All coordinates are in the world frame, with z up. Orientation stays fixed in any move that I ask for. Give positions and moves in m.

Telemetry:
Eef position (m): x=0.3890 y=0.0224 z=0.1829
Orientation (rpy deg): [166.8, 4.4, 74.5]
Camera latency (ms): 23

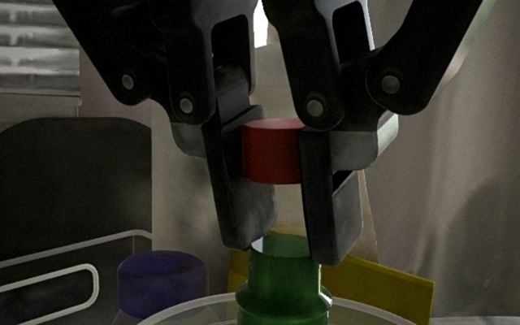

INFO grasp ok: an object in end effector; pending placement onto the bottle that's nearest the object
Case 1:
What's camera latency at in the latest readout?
23 ms
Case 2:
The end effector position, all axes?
x=0.3890 y=0.0224 z=0.1829
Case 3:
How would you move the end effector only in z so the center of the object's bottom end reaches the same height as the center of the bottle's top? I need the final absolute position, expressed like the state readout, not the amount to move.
x=0.3890 y=0.0224 z=0.1619
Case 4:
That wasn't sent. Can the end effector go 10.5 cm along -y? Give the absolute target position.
x=0.3890 y=-0.0826 z=0.1829
